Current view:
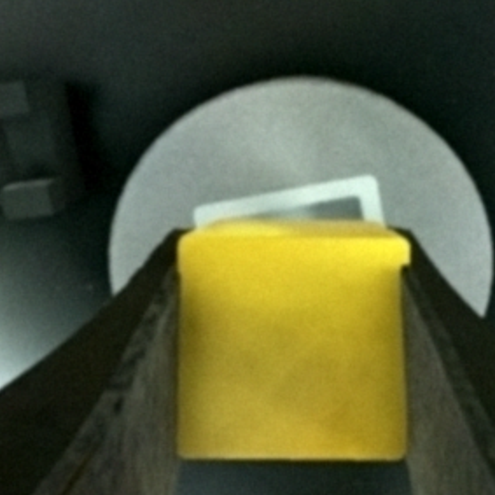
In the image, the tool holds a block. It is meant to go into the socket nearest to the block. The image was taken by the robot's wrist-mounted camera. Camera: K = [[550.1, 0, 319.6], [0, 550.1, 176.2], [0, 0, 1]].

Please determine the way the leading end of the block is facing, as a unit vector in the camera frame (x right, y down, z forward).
[-0.02, 0.00, 1.00]
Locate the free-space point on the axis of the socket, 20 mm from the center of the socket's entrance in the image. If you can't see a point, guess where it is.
[296, 309]
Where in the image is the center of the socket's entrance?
[300, 274]
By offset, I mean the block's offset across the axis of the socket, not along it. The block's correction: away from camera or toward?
Away from the camera.
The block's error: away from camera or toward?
Toward the camera.
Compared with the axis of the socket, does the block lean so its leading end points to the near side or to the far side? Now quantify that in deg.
12° to the far side
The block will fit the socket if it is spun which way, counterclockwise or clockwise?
counterclockwise
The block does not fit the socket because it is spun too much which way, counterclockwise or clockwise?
clockwise
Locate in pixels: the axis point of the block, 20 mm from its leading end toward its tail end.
[294, 327]
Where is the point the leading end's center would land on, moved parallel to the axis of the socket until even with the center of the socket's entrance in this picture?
[301, 257]
